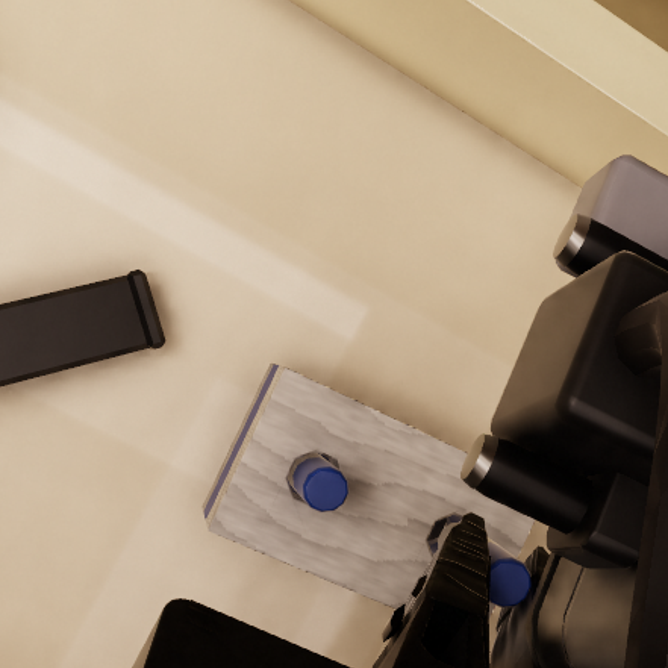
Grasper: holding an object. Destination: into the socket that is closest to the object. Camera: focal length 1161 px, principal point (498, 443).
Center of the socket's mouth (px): (452, 540)
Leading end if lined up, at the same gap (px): (456, 542)
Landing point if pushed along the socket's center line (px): (454, 540)
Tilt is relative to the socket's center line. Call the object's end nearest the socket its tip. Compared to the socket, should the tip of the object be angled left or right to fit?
Left.
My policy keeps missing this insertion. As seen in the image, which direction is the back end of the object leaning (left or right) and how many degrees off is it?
Left, 3 degrees
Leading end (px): (458, 542)
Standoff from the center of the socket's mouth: 3 mm
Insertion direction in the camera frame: [-0.28, -0.09, 0.95]
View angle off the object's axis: 15°
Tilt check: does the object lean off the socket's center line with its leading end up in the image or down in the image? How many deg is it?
Down, 1°
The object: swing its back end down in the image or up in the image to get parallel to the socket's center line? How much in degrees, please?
Down, 1°
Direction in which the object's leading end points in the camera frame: [-0.23, -0.08, 0.97]
